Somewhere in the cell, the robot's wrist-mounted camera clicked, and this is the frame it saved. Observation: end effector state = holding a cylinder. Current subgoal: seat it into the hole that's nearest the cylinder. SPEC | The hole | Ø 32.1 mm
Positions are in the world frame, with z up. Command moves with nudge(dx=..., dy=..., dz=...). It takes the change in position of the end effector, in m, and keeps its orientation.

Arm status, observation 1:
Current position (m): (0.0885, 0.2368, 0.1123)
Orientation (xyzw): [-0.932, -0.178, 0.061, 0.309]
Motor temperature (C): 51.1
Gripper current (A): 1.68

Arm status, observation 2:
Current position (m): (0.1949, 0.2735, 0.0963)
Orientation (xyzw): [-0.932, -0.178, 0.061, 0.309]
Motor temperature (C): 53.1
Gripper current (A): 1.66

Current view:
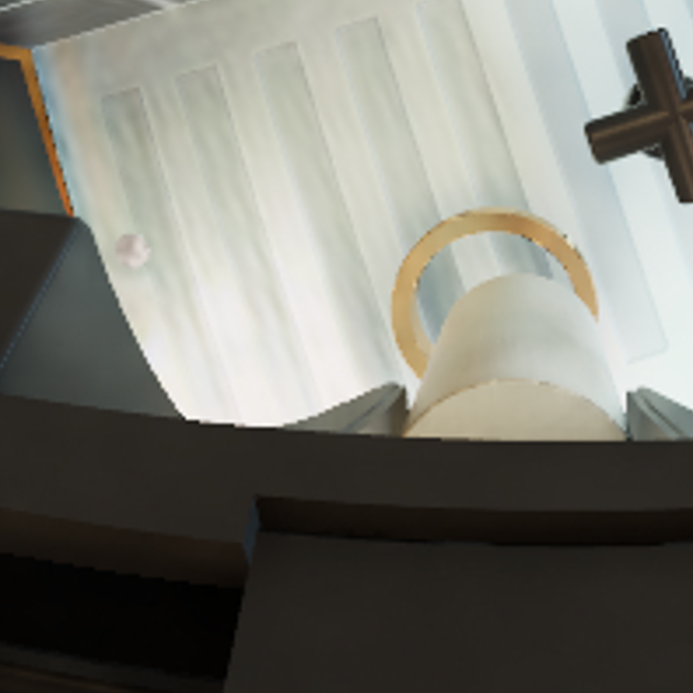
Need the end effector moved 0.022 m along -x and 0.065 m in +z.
nudge(dx=-0.0220, dy=0.0000, dz=0.0650)
